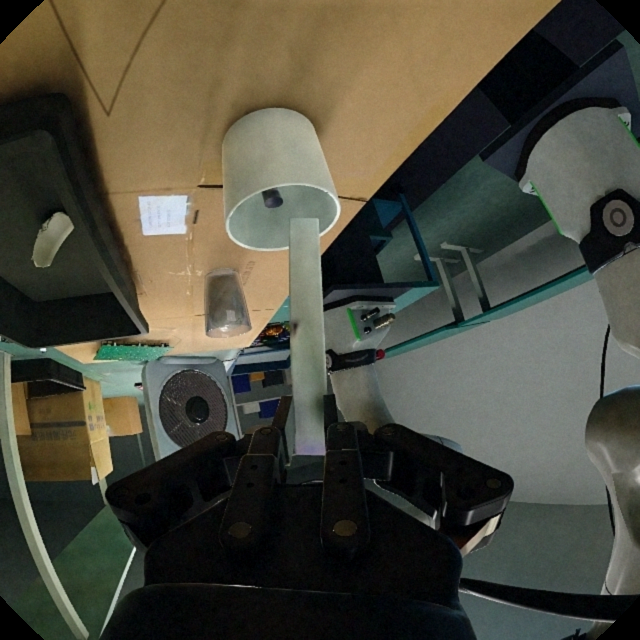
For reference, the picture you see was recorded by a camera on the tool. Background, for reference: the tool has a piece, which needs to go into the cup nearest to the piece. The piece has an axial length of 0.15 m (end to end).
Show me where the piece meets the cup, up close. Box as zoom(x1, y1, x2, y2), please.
zoom(160, 90, 410, 340)
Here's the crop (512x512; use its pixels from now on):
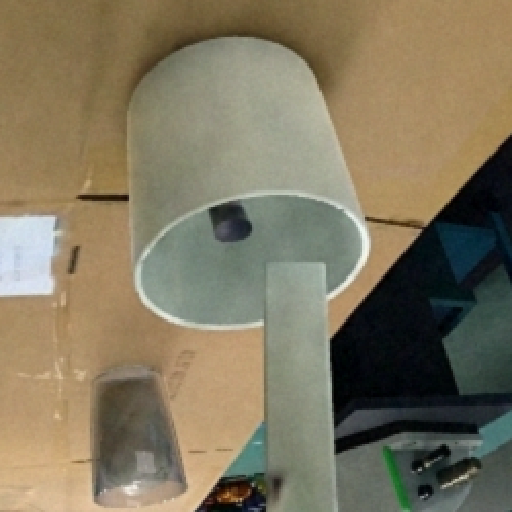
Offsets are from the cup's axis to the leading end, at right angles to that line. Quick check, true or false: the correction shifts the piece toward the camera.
False
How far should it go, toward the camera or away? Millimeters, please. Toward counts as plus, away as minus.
-6.5 mm
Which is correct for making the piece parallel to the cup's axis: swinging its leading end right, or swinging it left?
left
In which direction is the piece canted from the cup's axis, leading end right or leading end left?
right
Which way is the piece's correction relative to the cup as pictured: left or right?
Left
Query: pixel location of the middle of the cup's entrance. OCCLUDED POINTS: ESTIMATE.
(253, 271)
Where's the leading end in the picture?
(294, 264)
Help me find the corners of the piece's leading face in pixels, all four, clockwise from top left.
(263, 262), (324, 259), (324, 266), (264, 269)
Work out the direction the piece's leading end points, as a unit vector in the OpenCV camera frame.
[-0.04, -0.97, 0.24]
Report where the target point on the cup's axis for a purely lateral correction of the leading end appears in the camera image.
(256, 283)
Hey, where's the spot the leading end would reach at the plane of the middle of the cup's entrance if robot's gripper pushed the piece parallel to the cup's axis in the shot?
(291, 252)
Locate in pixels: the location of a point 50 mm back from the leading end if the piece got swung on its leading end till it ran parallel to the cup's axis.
(325, 400)
